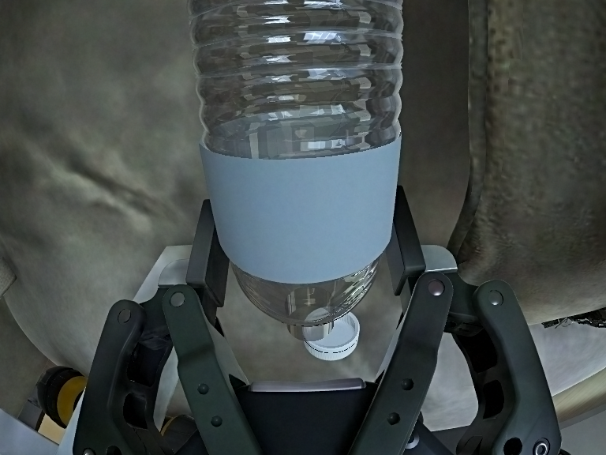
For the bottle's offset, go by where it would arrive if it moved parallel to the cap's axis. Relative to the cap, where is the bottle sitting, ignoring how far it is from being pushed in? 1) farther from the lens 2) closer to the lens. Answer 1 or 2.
1

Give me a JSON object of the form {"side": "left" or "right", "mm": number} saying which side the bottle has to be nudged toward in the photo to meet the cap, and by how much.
{"side": "right", "mm": 10.1}

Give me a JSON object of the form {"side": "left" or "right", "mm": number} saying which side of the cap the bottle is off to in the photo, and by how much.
{"side": "left", "mm": 10.1}

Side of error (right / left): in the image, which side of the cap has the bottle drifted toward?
Left
